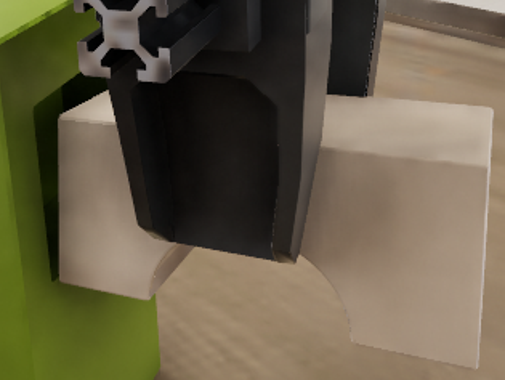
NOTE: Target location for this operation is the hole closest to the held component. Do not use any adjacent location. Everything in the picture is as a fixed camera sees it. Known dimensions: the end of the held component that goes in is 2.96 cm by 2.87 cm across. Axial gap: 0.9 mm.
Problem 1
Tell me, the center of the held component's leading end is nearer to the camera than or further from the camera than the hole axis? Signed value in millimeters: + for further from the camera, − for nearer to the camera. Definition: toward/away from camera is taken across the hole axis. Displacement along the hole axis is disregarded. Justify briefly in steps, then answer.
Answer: Leading end at (96, 171), hole at (89, 154)
Gap along the axis ≈ 0.9 mm
Pushed straight in, it lands at (92, 170)
Its miss has a component of 5.5 px further from the camera
Scale that way ≈ 2.5 px/mm
Offset = 5.5 / 2.5 = 2.2 mm
Answer: +2.2
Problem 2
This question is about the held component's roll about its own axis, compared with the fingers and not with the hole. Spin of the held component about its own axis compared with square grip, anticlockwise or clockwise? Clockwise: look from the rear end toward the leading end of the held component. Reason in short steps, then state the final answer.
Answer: Across its leading end, its midline runs from (94, 92) to (98, 247)
Square in the fingers, that would run from (89, 95) to (102, 242)
So it's rolled about 7° clockwise
Answer: clockwise
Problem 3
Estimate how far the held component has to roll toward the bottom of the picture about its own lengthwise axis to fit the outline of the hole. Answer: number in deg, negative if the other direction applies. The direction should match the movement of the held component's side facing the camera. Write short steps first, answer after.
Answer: Across its leading end, its midline runs from (94, 92) to (98, 247)
Matched to the hole, that would run from (89, 96) to (103, 242)
So it's rolled about 8° toward the top of the picture
Answer: +8
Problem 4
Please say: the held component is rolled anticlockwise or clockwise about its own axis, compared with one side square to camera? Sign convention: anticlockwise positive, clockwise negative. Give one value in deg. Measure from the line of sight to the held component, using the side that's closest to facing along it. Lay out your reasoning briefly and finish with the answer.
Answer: Across its leading end, its midline runs from (94, 92) to (98, 247)
Square to the camera, that would run from (108, 91) to (84, 254)
So it's rolled about 22° anticlockwise
Answer: +22
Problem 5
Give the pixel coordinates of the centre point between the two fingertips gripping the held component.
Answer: (261, 188)
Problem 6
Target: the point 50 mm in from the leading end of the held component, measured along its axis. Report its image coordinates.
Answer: (391, 215)
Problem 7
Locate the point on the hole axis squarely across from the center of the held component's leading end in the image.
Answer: (93, 155)
